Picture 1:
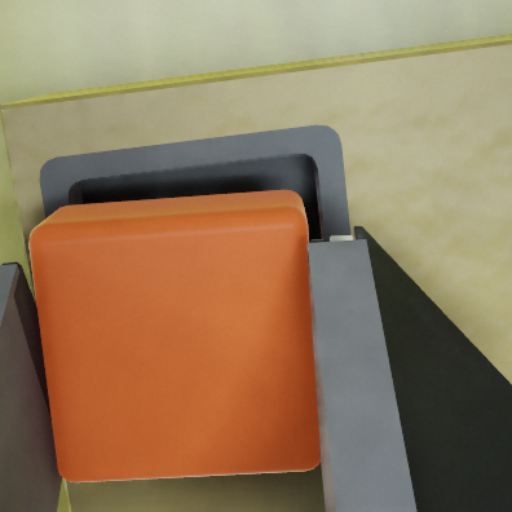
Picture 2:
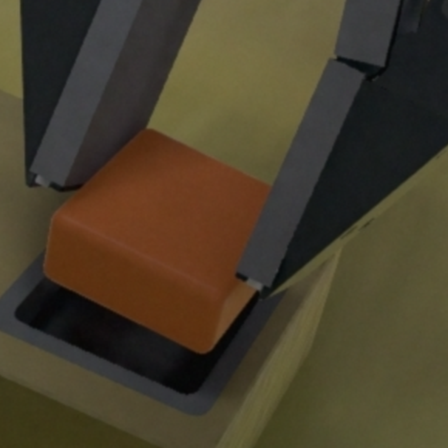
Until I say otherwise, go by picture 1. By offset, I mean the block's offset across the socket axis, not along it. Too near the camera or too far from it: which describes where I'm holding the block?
Too far from it.
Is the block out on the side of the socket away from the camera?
Yes
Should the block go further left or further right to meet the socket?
right
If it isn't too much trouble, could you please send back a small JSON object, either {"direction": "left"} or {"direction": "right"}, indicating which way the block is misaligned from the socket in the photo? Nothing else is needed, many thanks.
{"direction": "left"}
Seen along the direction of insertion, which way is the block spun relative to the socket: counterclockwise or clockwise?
It's spun clockwise.
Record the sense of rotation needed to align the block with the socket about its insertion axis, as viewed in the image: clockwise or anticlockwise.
anticlockwise
